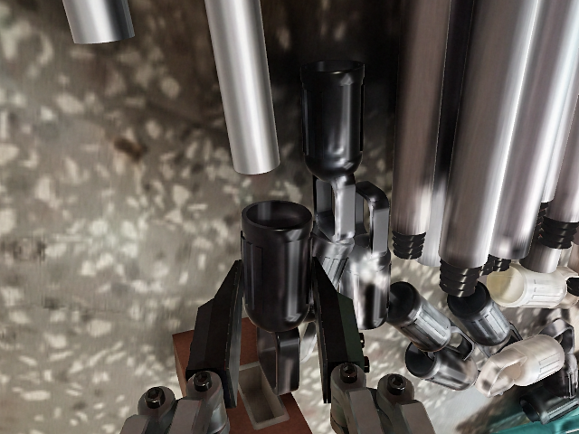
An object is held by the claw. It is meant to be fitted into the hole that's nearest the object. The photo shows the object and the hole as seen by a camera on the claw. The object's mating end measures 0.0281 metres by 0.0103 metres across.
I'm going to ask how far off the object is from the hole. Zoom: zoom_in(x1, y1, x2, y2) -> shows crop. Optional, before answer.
zoom_in(160, 114, 480, 434)
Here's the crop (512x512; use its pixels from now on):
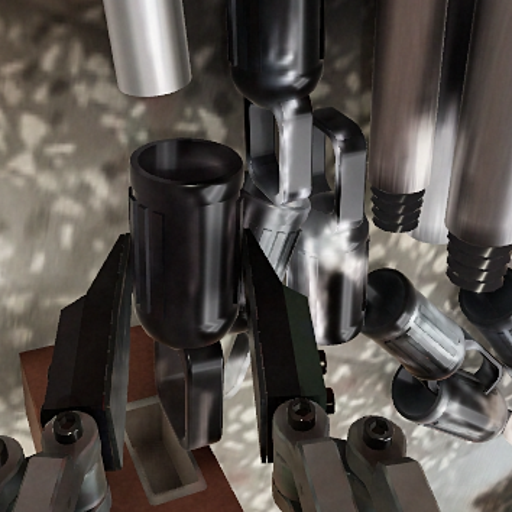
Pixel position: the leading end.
(186, 423)
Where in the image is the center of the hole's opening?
(157, 445)
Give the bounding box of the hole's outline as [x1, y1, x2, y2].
[118, 401, 200, 496]
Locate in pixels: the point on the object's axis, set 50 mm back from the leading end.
(191, 275)
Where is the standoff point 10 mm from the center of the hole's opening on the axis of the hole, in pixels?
(157, 418)
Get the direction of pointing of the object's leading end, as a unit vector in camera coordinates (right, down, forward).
[-0.04, 0.91, 0.42]
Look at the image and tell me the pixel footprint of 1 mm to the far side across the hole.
2.8
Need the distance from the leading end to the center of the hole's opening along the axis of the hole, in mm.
5 mm
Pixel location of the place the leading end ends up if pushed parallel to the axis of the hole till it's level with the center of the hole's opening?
(186, 435)
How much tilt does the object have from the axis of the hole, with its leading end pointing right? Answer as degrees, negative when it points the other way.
-1
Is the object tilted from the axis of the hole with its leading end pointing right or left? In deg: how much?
Left, 1°
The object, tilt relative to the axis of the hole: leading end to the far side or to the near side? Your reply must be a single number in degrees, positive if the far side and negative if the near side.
-1
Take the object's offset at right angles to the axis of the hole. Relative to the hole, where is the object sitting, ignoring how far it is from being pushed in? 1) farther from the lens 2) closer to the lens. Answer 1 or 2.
1
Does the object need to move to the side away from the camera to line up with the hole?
No
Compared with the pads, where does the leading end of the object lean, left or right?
Left
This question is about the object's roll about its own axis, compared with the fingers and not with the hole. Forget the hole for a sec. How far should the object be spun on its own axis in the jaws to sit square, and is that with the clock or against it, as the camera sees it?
21 degrees with the clock
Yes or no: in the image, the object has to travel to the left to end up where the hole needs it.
Yes
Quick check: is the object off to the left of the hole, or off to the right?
It's off to the right.
